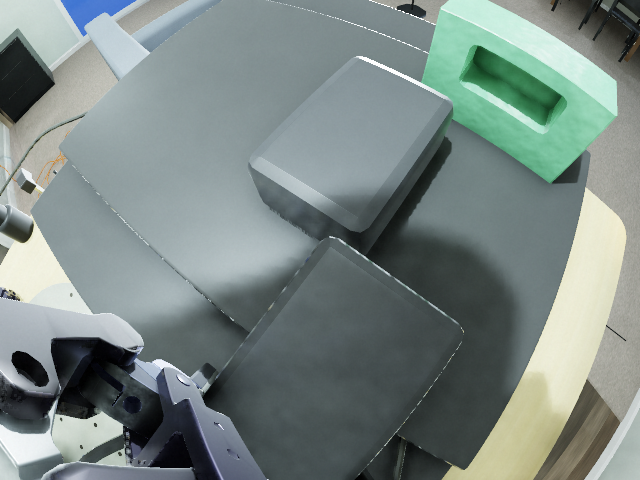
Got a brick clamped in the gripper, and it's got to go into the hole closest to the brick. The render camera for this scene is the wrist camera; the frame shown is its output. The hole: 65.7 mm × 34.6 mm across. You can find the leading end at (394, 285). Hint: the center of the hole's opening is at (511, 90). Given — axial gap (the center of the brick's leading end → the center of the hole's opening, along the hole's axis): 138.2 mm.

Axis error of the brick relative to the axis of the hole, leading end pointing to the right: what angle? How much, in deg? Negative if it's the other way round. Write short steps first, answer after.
Leading end at (394, 285)
50 mm back along its center line: (319, 386)
If it were straight, that would be at (320, 389)
The difference has a component of 3.0 px to the left
At about 2.57 px/mm, that's 3.0 / 2.57 = 1.2 mm
Its rear end leans asin(1.2 / 50) = 1° that way, so its leading end points to the right
=> 1
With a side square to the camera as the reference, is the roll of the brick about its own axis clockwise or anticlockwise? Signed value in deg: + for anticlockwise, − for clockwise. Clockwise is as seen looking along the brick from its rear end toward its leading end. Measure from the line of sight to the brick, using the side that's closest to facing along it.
-3
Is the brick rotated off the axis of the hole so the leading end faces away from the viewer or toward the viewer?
Toward
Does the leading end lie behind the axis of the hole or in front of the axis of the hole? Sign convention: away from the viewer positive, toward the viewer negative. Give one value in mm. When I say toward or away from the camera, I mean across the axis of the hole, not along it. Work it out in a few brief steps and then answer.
Leading end at (394, 285), hole at (511, 90)
Gap along the axis ≈ 138.2 mm
Pushed straight in, it lands at (503, 95)
Its miss has a component of 9.0 px away from the viewer
Scale that way ≈ 1.27 px/mm
Offset = 9.0 / 1.27 = 7.1 mm
=> 7.1
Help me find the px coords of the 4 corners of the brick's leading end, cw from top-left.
(330, 230), (469, 328), (444, 328), (334, 249)
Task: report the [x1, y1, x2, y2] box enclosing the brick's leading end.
[330, 230, 469, 328]
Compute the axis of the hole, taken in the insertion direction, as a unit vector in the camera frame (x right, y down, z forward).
[0.59, -0.77, 0.25]
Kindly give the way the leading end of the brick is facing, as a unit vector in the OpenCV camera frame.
[0.60, -0.78, 0.16]
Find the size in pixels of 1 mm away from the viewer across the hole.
1.3
